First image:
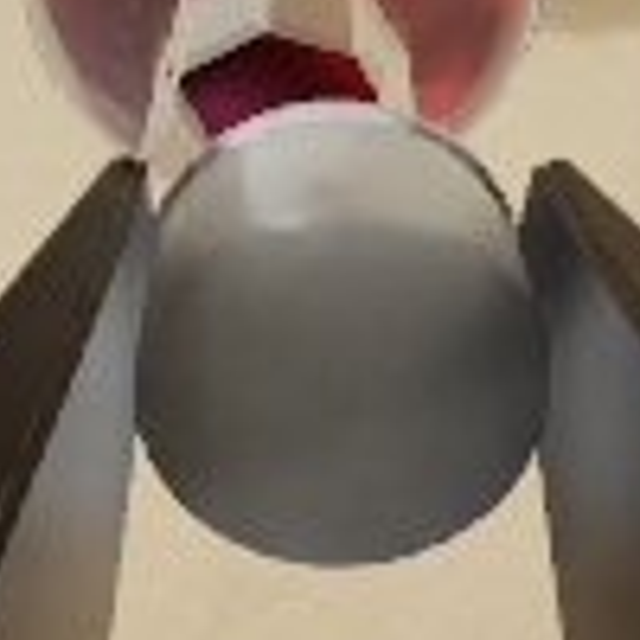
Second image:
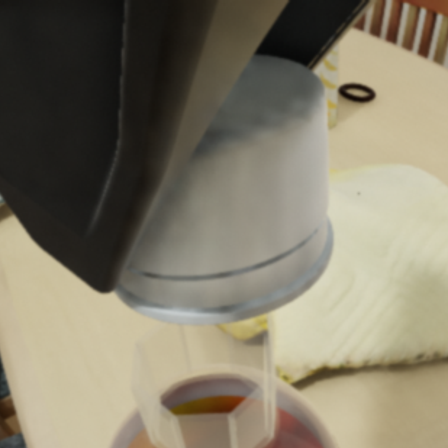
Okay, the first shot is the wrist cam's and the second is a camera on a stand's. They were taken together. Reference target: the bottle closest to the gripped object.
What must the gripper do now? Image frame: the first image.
Tilt the gripped object's rear end 4° away from the viewer, pivoting on its leading end. Shift the gripped object 5.0 mm to the left and 2.5 mm toward the viewer. Then slide it straight on.

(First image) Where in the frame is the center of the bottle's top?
x=277, y=143

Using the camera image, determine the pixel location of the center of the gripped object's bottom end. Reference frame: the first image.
x=332, y=275

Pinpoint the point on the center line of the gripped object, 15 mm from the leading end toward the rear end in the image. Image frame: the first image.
x=337, y=353

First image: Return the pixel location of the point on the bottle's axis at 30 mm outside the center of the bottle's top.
x=271, y=295

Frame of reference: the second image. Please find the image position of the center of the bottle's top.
x=201, y=359

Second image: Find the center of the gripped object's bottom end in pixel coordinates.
x=218, y=245

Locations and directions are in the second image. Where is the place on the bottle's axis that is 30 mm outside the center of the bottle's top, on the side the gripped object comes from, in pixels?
x=176, y=214

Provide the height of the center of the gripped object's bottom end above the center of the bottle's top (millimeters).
21.9

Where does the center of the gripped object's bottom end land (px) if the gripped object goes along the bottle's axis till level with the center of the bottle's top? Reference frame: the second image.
x=228, y=343

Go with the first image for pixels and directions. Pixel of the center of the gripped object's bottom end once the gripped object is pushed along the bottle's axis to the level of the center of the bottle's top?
x=330, y=167

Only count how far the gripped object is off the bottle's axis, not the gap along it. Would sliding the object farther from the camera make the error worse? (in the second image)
Yes

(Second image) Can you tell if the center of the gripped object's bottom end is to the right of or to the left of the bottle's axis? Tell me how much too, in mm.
4.9 mm right
